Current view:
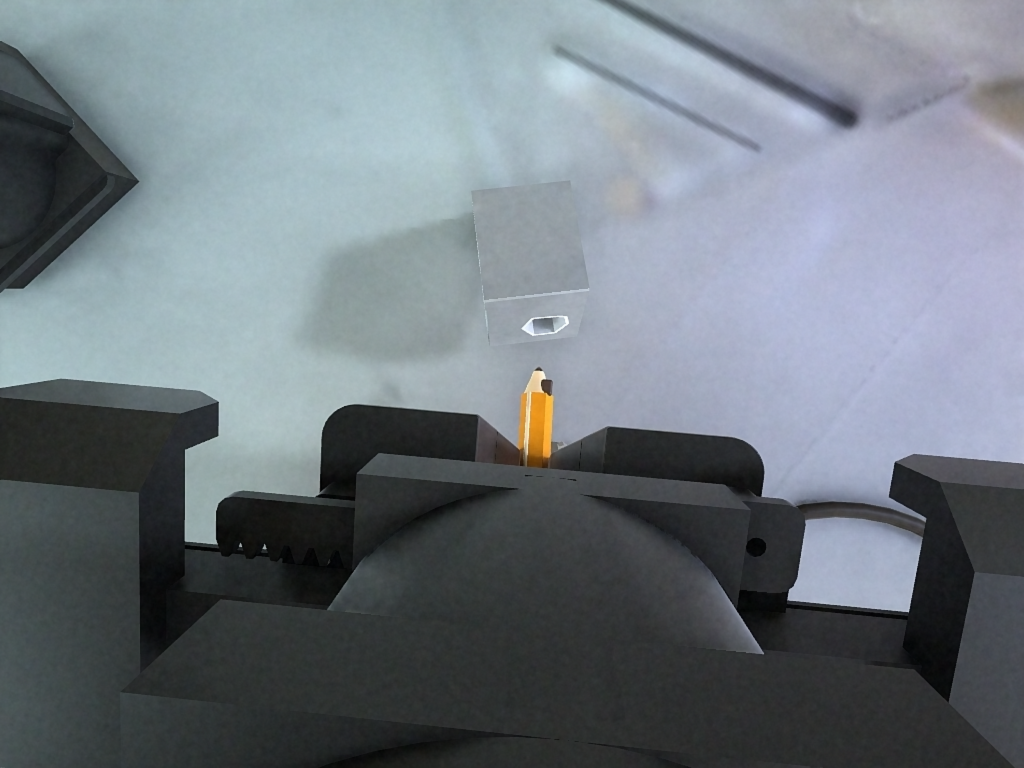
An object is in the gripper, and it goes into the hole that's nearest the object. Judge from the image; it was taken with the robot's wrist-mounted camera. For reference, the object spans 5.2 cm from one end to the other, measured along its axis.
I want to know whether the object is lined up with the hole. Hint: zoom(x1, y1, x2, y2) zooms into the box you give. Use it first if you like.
zoom(450, 260, 640, 450)
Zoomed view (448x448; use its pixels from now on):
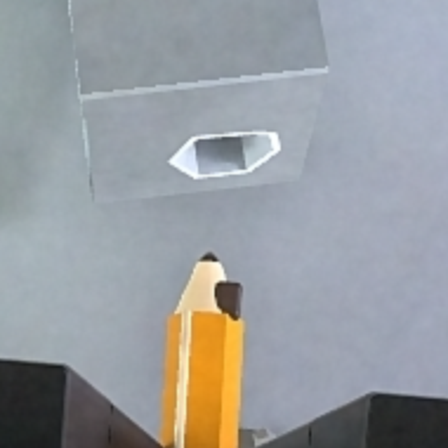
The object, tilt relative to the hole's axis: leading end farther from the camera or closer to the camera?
Closer
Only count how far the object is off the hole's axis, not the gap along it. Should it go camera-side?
Yes.
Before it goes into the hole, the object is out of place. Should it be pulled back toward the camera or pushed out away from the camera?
Pulled back
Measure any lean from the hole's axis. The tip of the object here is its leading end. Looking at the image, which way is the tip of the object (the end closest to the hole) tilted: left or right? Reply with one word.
right
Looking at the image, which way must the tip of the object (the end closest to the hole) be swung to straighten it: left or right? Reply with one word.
left
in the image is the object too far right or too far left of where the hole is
too far left
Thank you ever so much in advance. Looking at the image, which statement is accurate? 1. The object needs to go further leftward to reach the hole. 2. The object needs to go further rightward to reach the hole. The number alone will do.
2
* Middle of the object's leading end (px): (210, 246)
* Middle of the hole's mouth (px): (225, 154)
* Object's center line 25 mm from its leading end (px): (199, 430)
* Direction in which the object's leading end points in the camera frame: [0.07, -0.97, 0.22]
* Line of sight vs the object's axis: 75°
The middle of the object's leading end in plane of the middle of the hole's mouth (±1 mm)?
No
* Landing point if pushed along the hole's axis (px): (199, 171)
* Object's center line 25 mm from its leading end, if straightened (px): (236, 426)
